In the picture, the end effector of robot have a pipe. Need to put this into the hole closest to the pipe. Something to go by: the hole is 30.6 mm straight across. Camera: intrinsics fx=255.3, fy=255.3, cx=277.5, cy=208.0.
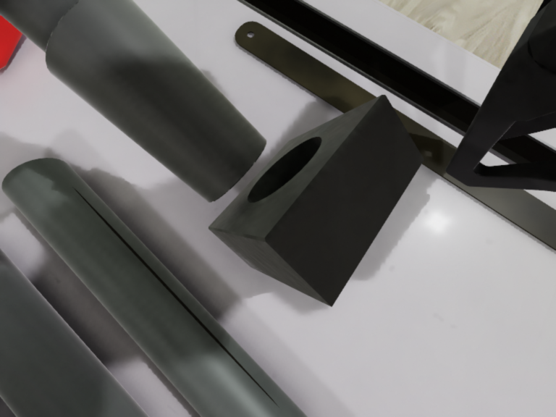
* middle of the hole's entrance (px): (282, 168)
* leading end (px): (237, 170)
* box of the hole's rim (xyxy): [247, 136, 321, 202]
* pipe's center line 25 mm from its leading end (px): (170, 109)
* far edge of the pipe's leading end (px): (234, 164)
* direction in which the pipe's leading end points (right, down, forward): [0.68, 0.63, 0.37]
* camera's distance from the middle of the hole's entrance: 8.4 cm
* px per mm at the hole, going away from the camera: 0.7
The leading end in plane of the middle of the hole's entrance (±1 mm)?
no
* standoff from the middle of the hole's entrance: 9.3 mm
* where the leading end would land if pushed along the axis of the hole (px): (256, 191)
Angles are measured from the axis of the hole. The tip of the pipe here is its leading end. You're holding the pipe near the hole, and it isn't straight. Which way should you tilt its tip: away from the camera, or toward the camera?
toward
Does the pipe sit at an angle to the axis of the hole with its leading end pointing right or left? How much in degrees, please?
4° right
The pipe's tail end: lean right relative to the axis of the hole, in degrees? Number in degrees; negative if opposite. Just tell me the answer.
-4
